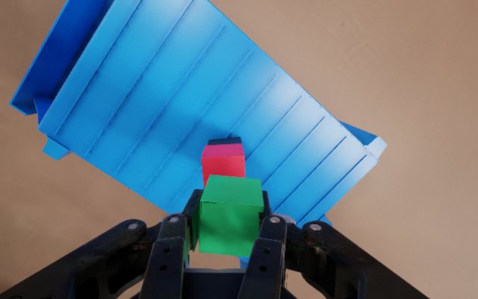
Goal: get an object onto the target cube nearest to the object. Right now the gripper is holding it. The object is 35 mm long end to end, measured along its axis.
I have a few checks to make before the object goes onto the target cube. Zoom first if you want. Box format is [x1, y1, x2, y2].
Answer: [160, 110, 300, 250]
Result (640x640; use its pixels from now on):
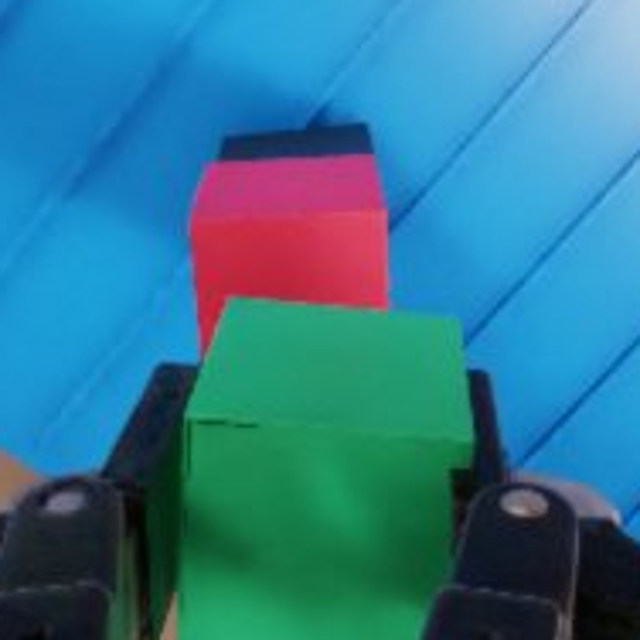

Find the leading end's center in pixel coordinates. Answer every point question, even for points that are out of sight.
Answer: (335, 408)

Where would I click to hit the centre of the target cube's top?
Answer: (293, 305)

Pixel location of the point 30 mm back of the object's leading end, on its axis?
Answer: (321, 526)

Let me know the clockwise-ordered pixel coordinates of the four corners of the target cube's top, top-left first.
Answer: (186, 219), (387, 207), (393, 387), (203, 399)

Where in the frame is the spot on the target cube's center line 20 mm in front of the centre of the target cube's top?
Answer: (292, 356)

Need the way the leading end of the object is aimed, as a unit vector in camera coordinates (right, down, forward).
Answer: [0.04, -0.30, 0.95]

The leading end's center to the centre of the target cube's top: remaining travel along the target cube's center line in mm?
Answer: 31 mm

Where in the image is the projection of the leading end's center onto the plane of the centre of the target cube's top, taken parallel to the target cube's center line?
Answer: (330, 324)

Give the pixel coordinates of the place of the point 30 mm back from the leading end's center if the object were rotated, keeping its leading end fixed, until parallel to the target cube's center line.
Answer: (342, 526)

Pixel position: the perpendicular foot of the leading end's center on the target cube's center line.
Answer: (291, 387)

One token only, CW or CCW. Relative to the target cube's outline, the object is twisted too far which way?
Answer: CW

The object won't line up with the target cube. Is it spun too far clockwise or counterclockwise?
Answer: It's spun 7° too far clockwise.

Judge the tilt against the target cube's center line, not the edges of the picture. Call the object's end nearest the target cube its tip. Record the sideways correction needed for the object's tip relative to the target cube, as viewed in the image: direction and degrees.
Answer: Left, 5°

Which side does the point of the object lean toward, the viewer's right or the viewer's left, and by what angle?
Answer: The viewer's right, 5°

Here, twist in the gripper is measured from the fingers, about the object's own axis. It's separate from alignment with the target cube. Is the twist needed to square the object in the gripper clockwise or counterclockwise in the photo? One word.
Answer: counterclockwise

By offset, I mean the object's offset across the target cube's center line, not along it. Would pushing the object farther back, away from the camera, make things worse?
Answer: Yes

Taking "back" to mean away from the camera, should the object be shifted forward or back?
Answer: forward
